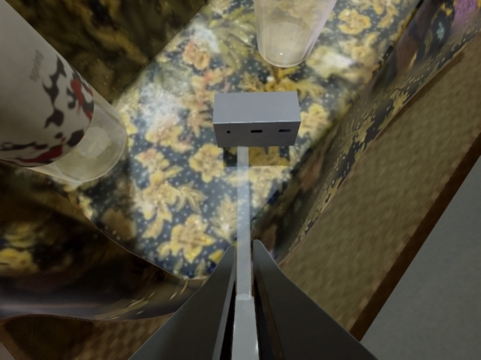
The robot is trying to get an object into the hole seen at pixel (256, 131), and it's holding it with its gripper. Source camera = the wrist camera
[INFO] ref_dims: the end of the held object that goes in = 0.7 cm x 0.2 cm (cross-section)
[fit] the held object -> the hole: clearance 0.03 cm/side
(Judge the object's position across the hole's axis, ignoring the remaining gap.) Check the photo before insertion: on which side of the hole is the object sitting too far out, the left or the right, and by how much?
The left, 9.0 mm

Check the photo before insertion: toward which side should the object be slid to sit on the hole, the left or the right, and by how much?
The right, 9.0 mm
